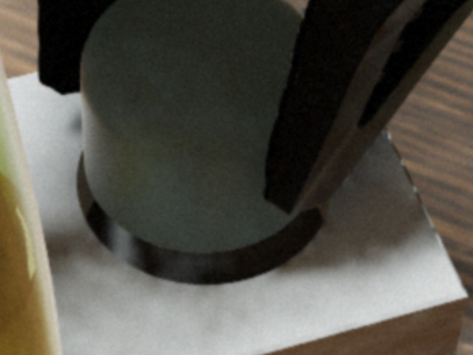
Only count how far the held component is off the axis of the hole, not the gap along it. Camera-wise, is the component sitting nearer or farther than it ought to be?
farther

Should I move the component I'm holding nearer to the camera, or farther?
I should move it nearer.
